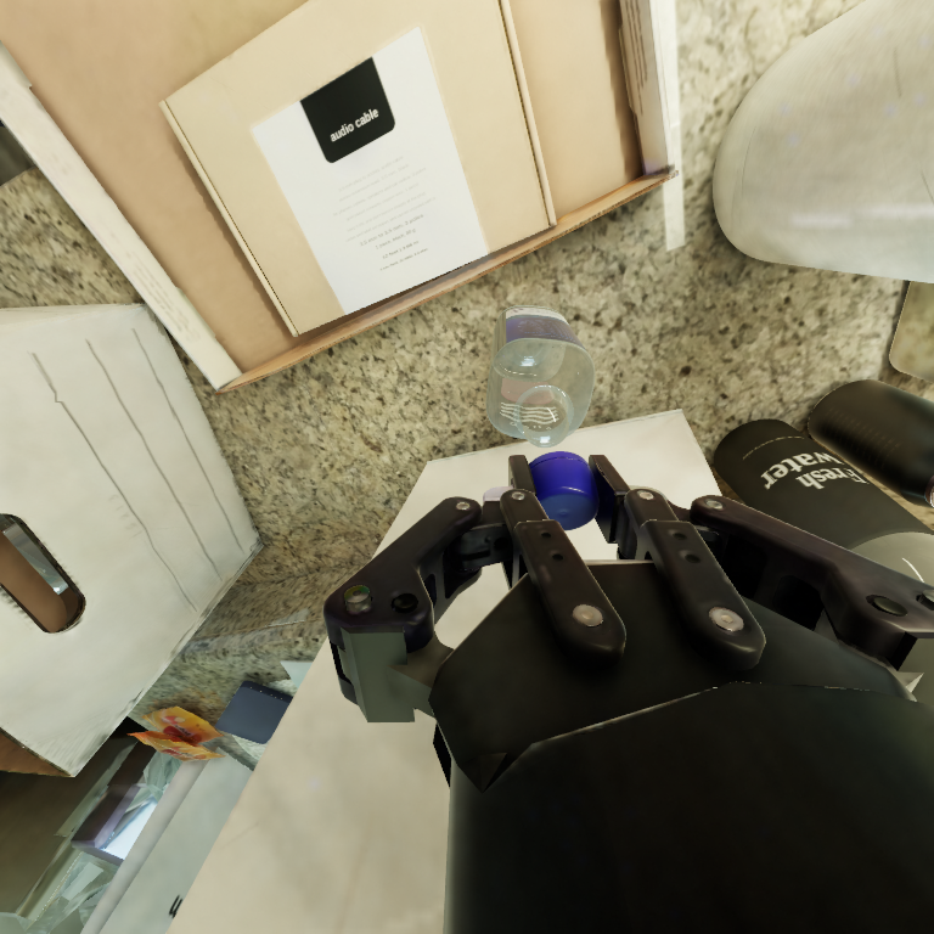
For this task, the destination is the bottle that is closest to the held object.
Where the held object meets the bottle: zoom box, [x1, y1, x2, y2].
[460, 400, 620, 560]
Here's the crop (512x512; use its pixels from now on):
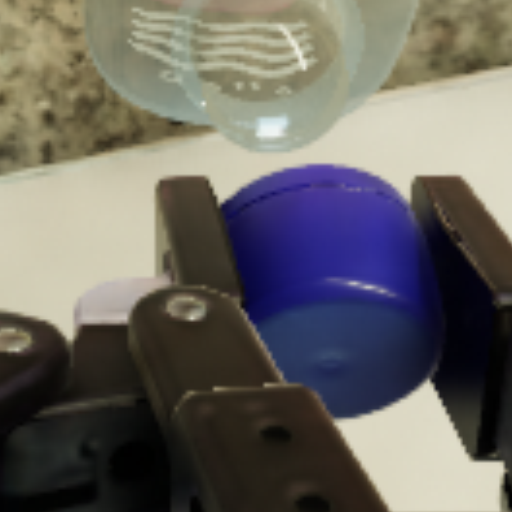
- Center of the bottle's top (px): [276, 91]
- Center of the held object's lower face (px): [306, 235]
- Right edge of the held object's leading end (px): [414, 215]
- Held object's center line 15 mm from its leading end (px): [322, 321]
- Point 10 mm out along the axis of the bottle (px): [282, 120]
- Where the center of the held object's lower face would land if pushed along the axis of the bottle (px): [280, 111]
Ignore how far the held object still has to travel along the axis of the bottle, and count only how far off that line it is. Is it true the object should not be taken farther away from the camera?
Yes
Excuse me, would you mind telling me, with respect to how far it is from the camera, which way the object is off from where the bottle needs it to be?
Too far from the camera
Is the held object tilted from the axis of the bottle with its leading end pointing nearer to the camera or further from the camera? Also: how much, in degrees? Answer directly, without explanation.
Nearer, 14 deg
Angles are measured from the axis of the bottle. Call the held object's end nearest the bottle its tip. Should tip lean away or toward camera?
away
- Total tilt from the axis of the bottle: 15 deg
